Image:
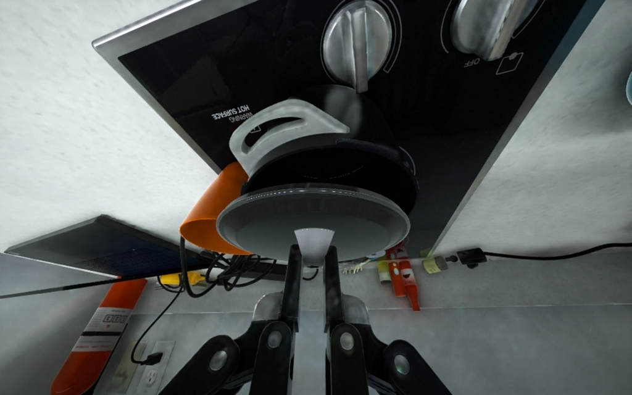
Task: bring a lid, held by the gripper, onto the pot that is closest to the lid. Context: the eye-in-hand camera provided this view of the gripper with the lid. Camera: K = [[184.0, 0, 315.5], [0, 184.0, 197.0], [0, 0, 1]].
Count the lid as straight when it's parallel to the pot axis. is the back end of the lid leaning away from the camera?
yes
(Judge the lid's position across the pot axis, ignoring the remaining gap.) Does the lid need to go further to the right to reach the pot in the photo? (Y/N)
Y
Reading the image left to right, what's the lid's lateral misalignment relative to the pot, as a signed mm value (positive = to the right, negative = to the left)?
-10.7 mm
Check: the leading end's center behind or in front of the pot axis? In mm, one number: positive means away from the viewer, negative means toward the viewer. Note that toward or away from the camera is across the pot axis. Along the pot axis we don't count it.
+0.4
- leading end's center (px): (313, 233)
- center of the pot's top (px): (329, 212)
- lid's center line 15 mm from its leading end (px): (313, 256)
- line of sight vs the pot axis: 58.0 degrees
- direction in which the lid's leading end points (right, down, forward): [0.00, -0.85, 0.53]
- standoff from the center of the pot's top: 15.0 mm
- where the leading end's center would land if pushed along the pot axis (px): (313, 213)
